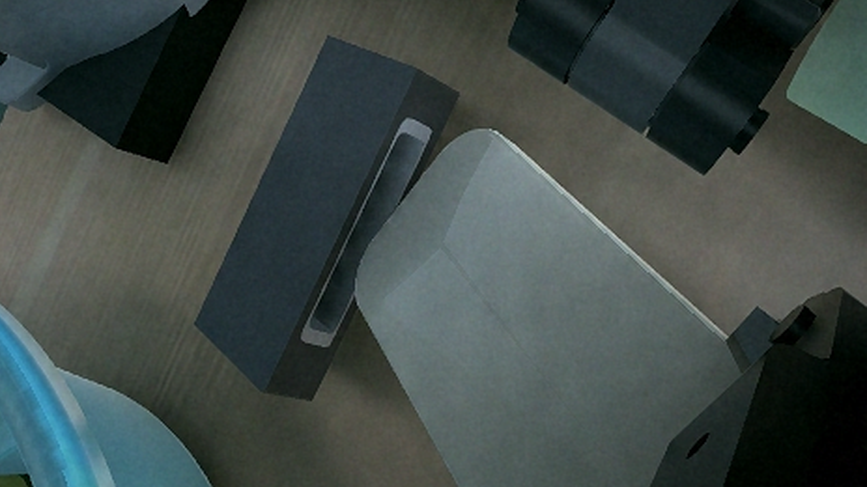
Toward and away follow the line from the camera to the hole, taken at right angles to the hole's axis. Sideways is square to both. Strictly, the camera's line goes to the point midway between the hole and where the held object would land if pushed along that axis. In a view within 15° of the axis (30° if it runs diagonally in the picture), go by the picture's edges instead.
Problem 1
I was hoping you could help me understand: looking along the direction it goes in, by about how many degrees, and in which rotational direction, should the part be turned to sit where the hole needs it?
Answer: 5° counterclockwise
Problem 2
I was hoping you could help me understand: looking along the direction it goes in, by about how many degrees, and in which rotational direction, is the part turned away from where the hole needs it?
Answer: 5° clockwise
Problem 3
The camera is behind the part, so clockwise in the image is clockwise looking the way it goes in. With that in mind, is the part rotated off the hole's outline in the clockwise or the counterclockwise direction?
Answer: It's rotated off in the clockwise direction.
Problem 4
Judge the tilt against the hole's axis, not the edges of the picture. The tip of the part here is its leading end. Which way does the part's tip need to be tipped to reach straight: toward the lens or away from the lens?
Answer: Toward the lens, by 10°.
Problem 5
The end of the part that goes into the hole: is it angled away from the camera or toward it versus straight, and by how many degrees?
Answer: Away from the camera, 10°
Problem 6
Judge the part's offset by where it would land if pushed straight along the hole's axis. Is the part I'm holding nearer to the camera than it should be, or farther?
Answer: It's farther than it should be.
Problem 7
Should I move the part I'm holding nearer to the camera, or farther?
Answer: I should move it nearer.
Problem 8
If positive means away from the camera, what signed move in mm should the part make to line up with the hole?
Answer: -0.9 mm
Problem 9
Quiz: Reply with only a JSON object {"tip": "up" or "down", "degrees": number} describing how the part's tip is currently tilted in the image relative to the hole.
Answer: {"tip": "up", "degrees": 14}
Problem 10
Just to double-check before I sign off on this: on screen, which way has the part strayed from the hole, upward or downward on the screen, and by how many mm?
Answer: Upward, 12.4 mm
